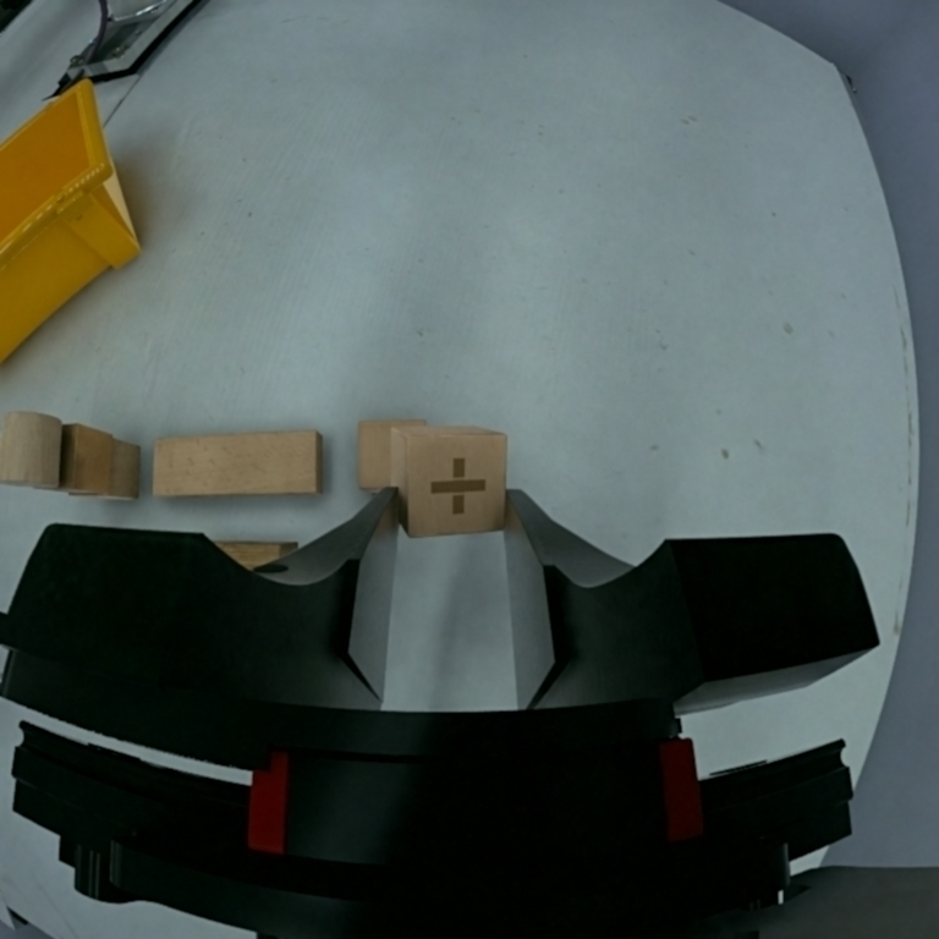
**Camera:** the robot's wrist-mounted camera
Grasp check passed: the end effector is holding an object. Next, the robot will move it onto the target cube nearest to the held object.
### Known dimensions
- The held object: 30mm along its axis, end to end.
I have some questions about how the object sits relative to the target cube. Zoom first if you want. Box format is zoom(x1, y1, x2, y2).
zoom(290, 330, 560, 600)
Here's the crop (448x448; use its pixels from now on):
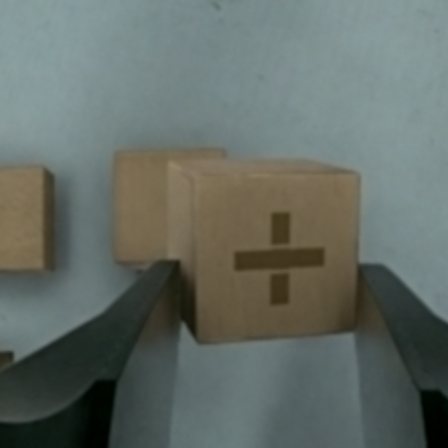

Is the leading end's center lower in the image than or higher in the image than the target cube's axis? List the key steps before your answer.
Leading end at (237, 229), target cube at (169, 204)
Gap along the axis ≈ 41.6 mm
Pushed straight on, it lands at (236, 247)
Its miss has a component of 41.8 px toward the bottom of the picture
Scale that way ≈ 3.82 px/mm
Offset = 41.8 / 3.82 = 10.9 mm
Answer: lower

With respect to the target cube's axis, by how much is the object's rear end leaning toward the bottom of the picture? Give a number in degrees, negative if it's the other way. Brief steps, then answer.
Leading end at (237, 229)
30 mm back along its center line: (280, 258)
If it were straight, that would be at (239, 210)
The difference has a component of 47.0 px toward the bottom of the picture
At about 5.78 px/mm, that's 47.0 / 5.78 = 8.1 mm
Its rear end leans asin(8.1 / 30) = 16° that way, so its leading end points toward the top of the picture
Answer: 16

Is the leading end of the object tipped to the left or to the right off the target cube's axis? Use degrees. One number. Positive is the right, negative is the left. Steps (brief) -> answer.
Leading end at (237, 229)
30 mm back along its center line: (280, 258)
If it were straight, that would be at (239, 210)
The difference has a component of 41.3 px to the right
At about 5.81 px/mm, that's 41.3 / 5.81 = 7.1 mm
Its rear end leans asin(7.1 / 30) = 14° that way, so its leading end points to the left
Answer: -14

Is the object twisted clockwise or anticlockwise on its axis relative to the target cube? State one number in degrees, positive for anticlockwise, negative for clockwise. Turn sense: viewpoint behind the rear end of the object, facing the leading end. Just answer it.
1

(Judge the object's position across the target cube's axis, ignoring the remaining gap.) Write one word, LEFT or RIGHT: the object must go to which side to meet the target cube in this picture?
LEFT

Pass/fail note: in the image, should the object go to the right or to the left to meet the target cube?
To the left

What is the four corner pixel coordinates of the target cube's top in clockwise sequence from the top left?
(112, 149), (226, 146), (228, 261), (112, 263)

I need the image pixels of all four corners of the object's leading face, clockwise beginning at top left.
(166, 159), (307, 157), (304, 294), (167, 302)

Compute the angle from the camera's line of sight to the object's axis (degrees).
17 degrees

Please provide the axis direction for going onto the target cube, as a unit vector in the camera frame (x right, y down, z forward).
[-0.09, 0.11, 0.99]

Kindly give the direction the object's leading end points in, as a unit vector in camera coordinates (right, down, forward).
[-0.32, -0.17, 0.93]

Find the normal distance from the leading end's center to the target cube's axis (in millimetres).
20.7 mm
